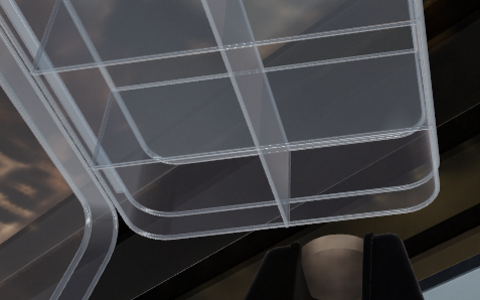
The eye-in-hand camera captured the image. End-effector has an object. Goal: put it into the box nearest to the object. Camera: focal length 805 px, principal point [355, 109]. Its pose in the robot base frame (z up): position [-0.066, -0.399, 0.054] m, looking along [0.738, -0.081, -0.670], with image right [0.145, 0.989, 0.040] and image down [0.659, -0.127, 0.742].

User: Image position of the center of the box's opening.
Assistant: [332, 90]

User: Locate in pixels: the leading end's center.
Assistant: [338, 254]

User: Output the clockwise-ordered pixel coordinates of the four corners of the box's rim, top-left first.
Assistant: [224, 50], [415, 24], [428, 125], [260, 146]

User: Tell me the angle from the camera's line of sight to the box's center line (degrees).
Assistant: 47°

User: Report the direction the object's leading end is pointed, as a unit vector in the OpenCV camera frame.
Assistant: [-0.03, -0.66, 0.75]

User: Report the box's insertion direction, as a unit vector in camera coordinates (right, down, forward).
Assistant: [-0.04, -0.74, 0.67]

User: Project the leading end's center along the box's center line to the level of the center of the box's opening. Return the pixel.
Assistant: [333, 96]

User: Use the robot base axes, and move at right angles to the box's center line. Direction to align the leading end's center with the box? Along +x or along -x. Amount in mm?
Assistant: -x, 2 mm

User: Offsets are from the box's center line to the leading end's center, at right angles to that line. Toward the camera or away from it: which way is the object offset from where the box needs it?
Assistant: Away

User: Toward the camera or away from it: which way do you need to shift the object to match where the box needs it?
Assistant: Toward

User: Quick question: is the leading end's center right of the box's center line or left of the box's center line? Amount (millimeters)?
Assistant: 0 mm

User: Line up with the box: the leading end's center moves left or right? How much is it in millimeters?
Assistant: 0 mm

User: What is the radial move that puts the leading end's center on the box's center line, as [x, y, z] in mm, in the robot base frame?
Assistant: [-1.6, 0.1, 0.0]

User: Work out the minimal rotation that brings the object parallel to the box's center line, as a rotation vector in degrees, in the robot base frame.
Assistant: [1, 7, 0]

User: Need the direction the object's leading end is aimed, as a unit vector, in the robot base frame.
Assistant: [0.12, -0.01, -0.99]

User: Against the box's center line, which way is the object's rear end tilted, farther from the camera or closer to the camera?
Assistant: closer

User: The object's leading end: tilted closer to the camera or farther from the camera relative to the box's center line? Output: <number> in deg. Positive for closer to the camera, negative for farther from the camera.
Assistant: -7

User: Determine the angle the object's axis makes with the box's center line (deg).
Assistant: 7°
